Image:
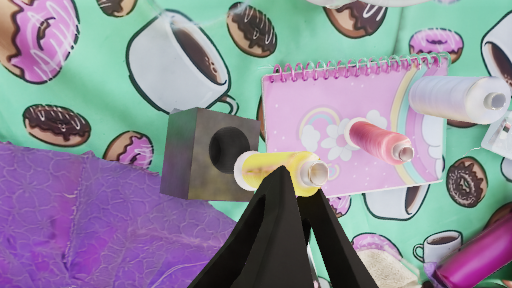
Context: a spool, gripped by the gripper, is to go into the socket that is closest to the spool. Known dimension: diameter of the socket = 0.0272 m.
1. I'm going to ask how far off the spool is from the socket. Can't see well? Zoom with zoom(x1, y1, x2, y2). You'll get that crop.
zoom(190, 78, 400, 288)
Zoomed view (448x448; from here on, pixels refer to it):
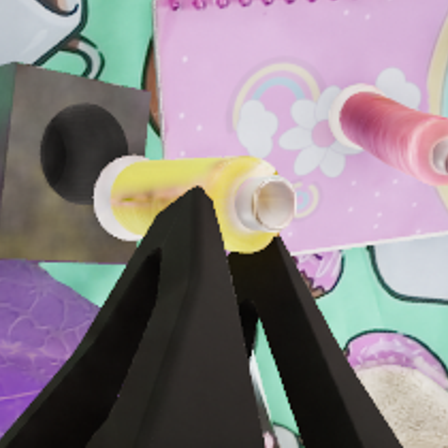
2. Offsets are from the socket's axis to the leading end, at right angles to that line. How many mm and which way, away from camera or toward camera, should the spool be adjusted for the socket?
12.6 mm toward the camera.
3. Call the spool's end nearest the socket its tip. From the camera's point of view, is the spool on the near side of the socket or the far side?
The far side.
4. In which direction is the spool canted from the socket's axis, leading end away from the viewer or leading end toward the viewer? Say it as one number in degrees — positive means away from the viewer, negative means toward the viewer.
+10
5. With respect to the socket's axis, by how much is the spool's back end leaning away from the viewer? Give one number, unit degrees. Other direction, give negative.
-10
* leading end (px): [132, 197]
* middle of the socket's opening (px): [86, 153]
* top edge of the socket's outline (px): [87, 102]
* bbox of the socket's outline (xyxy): [40, 103, 128, 205]
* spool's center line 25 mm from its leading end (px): [177, 200]
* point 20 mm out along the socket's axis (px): [129, 152]
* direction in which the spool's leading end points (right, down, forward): [-0.44, 0.05, 0.90]
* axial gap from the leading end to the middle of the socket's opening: 3.5 mm
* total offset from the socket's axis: 17.1 mm
